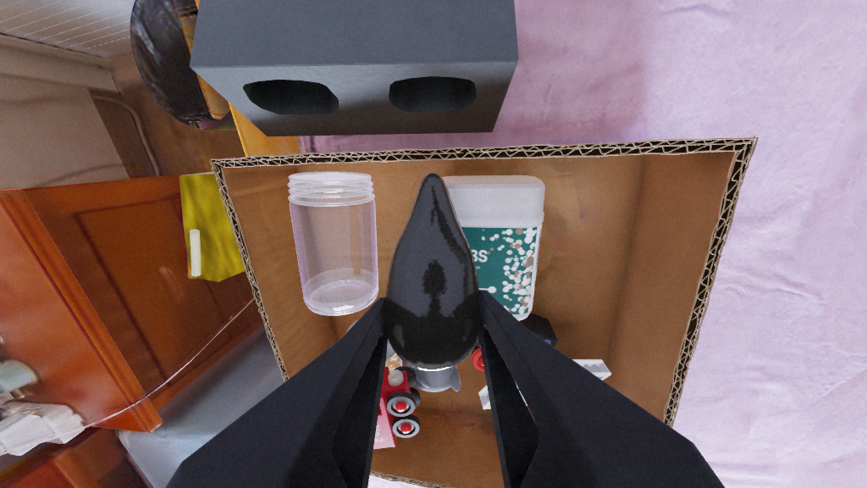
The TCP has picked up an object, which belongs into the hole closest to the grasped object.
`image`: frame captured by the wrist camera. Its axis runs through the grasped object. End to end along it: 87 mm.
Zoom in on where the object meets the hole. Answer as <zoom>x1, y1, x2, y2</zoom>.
<zoom>220, 38, 670, 488</zoom>
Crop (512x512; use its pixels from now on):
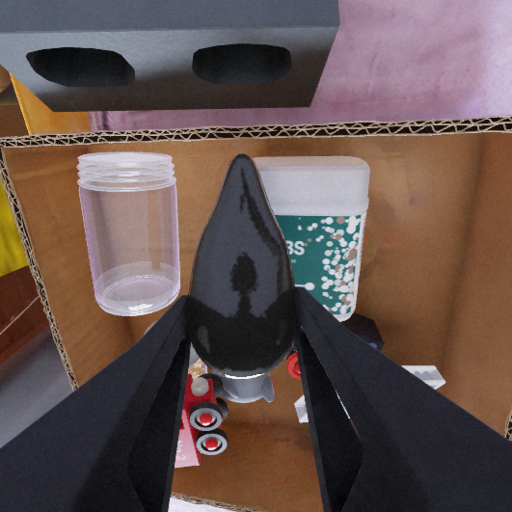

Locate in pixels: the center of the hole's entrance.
[241, 65]

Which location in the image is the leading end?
[242, 154]

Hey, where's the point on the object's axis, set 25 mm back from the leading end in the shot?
[242, 216]

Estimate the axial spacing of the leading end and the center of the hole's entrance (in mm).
37.2

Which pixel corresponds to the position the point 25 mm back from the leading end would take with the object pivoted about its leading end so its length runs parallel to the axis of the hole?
[243, 215]

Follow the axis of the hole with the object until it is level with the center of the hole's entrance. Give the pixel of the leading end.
[241, 71]

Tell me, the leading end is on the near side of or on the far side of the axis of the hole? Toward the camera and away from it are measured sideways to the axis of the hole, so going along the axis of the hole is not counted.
Far side

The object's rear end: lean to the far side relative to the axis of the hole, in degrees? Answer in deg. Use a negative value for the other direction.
+4

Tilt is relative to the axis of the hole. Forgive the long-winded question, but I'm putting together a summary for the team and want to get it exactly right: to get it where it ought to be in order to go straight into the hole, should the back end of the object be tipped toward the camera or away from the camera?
Toward

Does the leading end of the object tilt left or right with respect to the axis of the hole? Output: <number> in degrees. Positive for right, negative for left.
+1

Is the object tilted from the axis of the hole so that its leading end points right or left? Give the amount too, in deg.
1° right

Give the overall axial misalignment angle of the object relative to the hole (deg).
4
